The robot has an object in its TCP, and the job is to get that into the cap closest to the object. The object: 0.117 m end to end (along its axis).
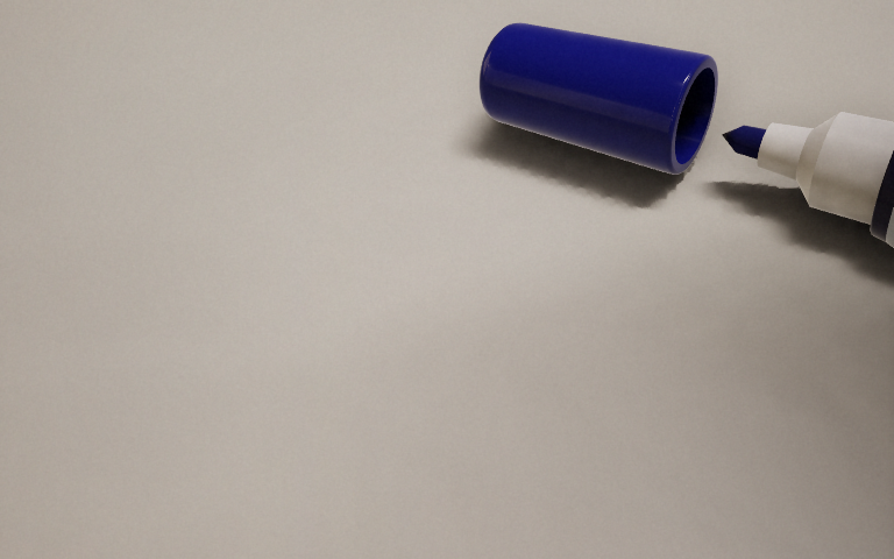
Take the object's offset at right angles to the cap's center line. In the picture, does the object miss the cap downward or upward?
It misses downward in the picture.
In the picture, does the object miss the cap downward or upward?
It misses downward in the picture.
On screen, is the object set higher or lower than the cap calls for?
lower
